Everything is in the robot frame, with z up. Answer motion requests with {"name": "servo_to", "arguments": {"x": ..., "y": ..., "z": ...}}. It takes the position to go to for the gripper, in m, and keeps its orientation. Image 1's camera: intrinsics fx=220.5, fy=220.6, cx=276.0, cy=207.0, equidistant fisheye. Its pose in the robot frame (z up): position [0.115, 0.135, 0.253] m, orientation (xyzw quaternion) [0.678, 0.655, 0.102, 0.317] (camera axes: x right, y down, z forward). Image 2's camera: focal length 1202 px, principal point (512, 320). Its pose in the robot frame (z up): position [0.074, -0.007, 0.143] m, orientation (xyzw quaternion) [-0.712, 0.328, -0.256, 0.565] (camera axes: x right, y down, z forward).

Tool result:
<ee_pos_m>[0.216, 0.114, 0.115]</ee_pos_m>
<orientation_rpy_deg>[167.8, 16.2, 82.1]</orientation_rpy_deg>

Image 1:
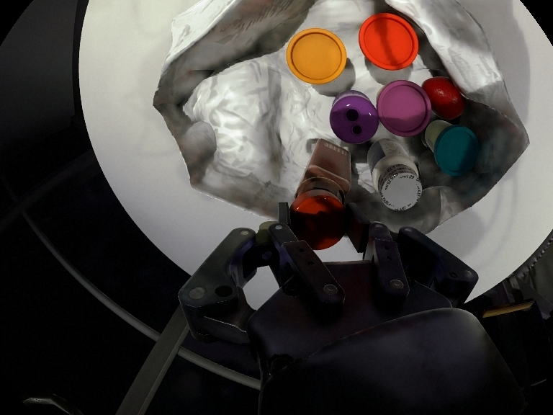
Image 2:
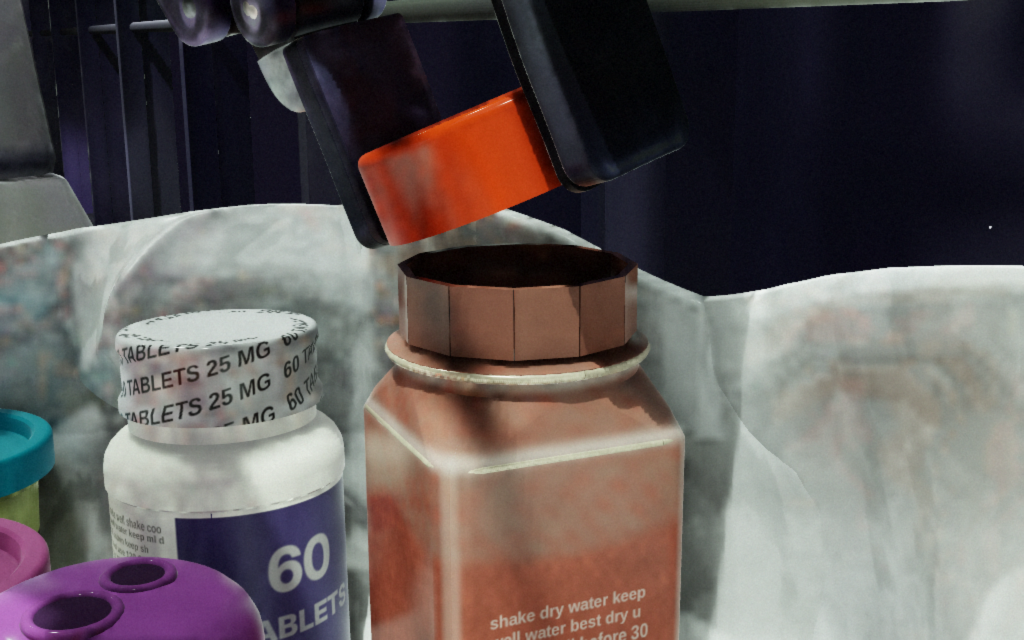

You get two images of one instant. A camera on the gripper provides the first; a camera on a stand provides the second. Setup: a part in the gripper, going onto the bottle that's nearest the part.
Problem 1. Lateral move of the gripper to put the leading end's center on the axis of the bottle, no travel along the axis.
{"name": "servo_to", "arguments": {"x": 0.215, "y": 0.114, "z": 0.115}}
